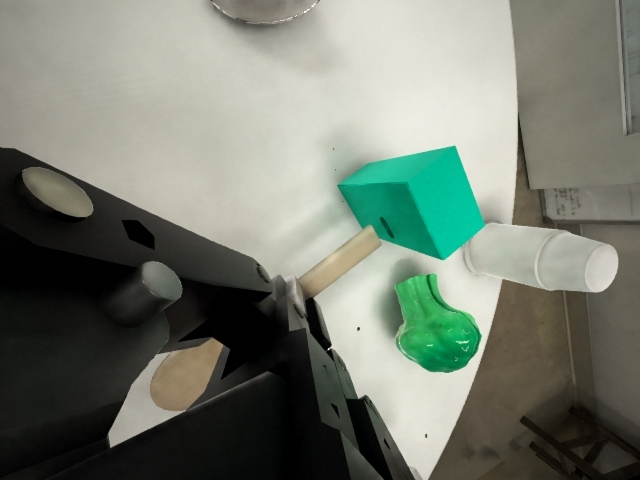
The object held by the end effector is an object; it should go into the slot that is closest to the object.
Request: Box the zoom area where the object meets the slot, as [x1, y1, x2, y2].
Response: [300, 170, 430, 300]
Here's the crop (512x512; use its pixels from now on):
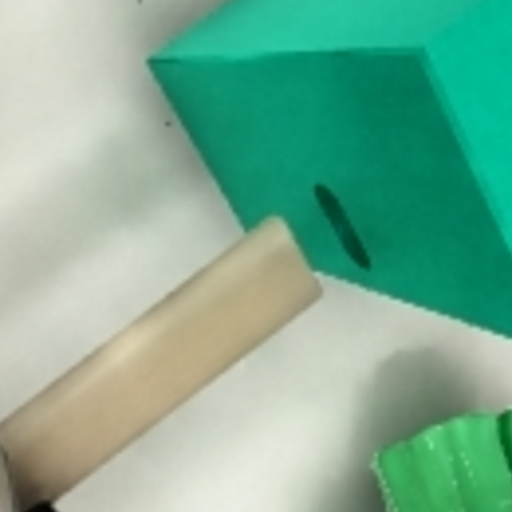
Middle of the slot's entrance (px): (342, 227)
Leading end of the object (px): (300, 253)
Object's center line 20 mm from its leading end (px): (186, 342)
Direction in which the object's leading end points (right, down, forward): [0.79, -0.59, 0.15]
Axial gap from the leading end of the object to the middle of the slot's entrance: 0.7 cm
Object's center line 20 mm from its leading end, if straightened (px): (186, 343)
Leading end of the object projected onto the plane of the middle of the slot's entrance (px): (338, 224)
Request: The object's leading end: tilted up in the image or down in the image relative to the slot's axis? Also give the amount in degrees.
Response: 0°
